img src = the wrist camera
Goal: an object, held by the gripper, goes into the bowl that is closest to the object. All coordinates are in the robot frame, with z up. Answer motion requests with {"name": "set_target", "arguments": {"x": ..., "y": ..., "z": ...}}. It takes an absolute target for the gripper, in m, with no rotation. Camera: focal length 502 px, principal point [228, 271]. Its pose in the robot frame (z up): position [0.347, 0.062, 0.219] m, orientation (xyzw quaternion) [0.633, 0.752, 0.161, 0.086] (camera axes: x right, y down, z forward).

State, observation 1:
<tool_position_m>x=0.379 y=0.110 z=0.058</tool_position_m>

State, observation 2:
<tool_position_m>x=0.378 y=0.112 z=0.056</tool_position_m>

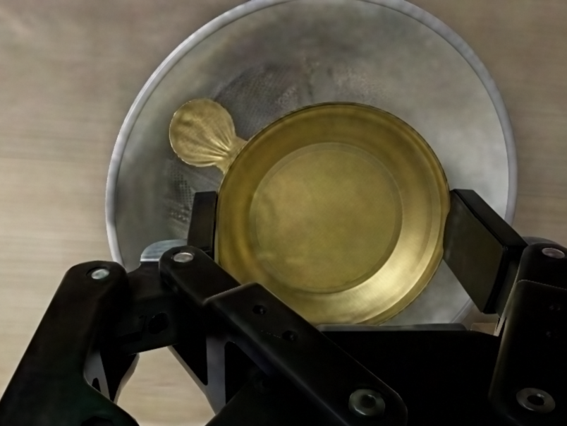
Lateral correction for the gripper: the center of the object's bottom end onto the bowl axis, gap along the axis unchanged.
{"name": "set_target", "arguments": {"x": 0.380, "y": 0.111, "z": 0.056}}
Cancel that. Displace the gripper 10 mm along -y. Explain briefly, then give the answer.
Now at x=0.378 y=0.112 z=0.056
Move by x=0.000 y=-0.010 z=0.000
x: 0.378 + 0.000 = 0.378
y: 0.112 - 0.010 = 0.102
z: 0.056 + 0.000 = 0.056
Final answer: {"name": "set_target", "arguments": {"x": 0.378, "y": 0.102, "z": 0.056}}
